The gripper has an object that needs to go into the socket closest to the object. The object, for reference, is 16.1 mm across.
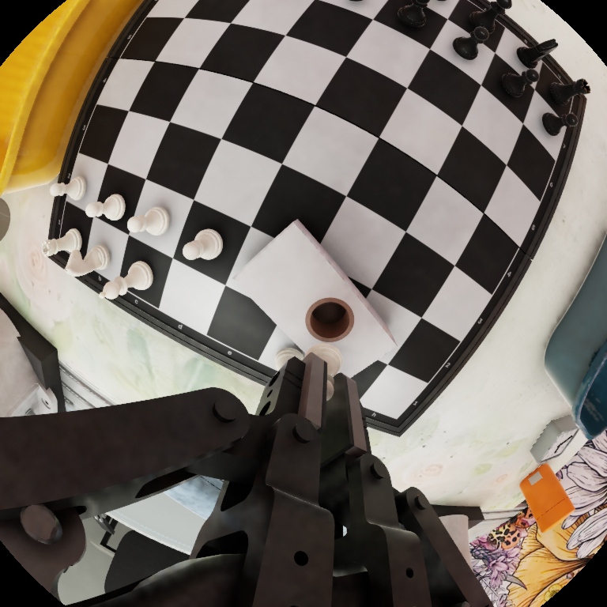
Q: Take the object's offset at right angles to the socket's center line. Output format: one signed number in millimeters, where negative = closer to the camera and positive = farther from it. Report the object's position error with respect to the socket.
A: 11.5
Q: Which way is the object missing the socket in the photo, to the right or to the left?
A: It's missing it to the left.
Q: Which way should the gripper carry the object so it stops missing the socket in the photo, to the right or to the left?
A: It should carry it to the right.
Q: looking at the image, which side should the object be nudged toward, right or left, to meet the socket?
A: right
